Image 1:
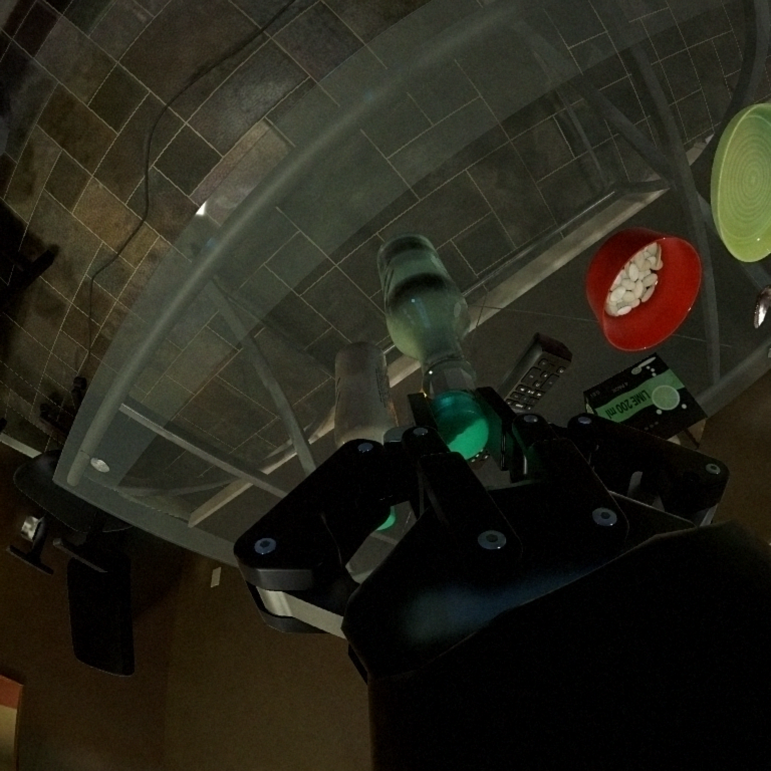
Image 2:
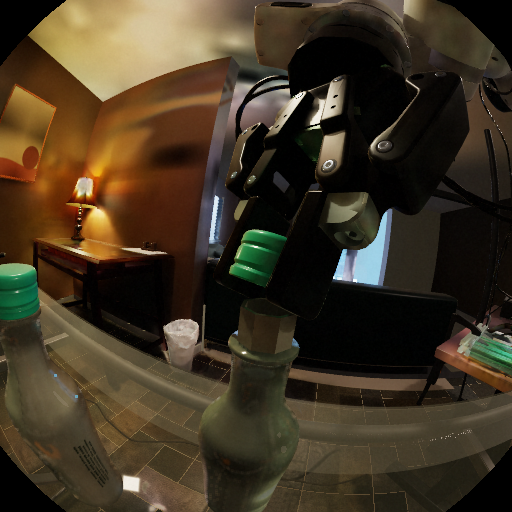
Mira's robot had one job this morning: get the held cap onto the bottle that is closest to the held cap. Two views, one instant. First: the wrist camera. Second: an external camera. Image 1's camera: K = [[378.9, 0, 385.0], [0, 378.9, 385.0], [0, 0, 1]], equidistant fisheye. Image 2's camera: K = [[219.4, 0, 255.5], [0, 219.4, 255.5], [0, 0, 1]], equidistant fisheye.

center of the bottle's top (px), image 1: (456, 403)
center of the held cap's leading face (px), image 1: (451, 417)
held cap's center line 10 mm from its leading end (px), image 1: (456, 428)
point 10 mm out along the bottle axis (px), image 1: (461, 419)
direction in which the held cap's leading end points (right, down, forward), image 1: [-0.05, -0.40, 0.92]
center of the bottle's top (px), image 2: (269, 306)
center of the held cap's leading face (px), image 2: (262, 286)
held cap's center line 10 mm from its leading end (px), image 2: (272, 260)
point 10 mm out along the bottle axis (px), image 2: (273, 279)
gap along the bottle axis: 6.5 mm
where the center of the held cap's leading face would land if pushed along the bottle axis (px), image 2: (260, 304)
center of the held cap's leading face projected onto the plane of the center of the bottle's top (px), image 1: (448, 406)
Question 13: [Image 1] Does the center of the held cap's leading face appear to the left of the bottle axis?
yes
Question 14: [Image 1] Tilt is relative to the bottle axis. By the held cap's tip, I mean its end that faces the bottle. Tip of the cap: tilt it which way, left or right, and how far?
4° to the right
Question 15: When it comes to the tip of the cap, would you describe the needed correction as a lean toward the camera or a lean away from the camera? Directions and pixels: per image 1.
Toward
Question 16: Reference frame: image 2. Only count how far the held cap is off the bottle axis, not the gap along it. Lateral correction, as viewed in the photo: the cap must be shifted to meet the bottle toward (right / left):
Right
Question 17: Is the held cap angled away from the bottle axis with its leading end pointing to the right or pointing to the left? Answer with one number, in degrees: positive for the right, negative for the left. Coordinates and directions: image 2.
-13
